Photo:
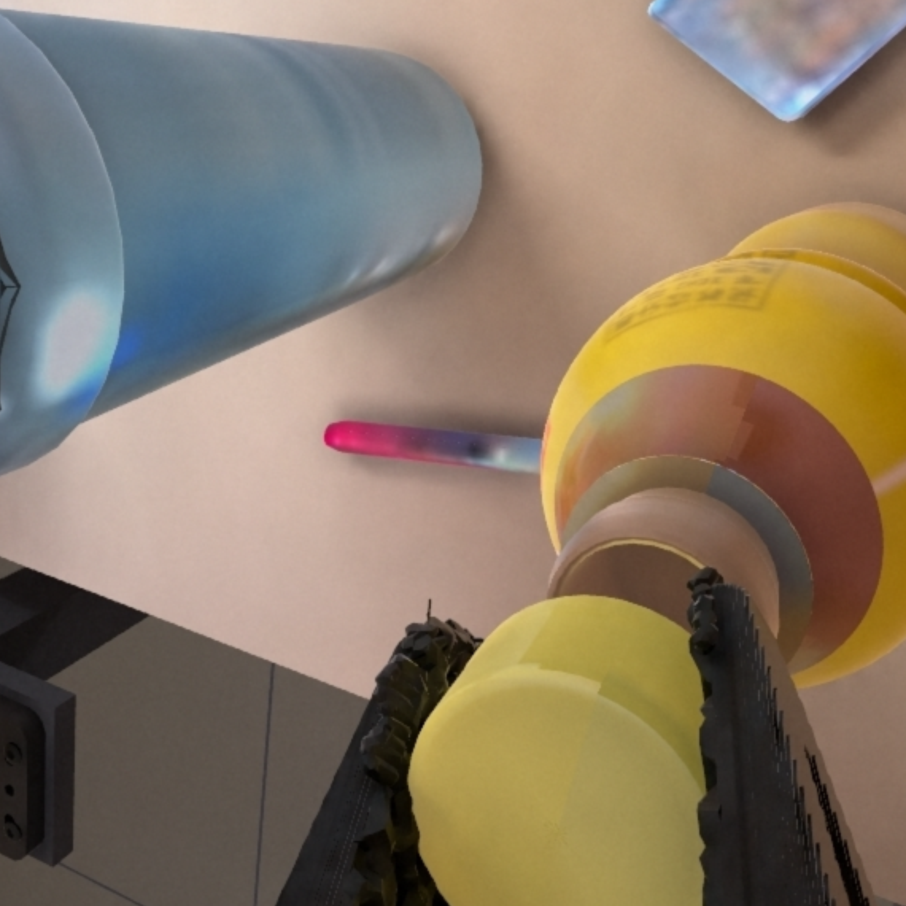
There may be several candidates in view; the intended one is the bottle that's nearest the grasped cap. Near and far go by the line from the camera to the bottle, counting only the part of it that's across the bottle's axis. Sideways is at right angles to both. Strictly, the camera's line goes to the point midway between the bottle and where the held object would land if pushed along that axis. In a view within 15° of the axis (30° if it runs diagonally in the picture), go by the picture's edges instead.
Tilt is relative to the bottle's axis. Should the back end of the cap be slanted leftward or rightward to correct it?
It should be slanted leftward.

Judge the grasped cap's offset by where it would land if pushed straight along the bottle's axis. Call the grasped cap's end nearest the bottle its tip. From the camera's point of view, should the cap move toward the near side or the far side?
Toward the near side.

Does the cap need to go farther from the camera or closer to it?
Closer to the camera, by 1.9 mm.

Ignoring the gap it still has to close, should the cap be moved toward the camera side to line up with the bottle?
Yes

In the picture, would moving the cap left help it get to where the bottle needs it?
Yes

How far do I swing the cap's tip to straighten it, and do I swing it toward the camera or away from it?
4°, toward the camera
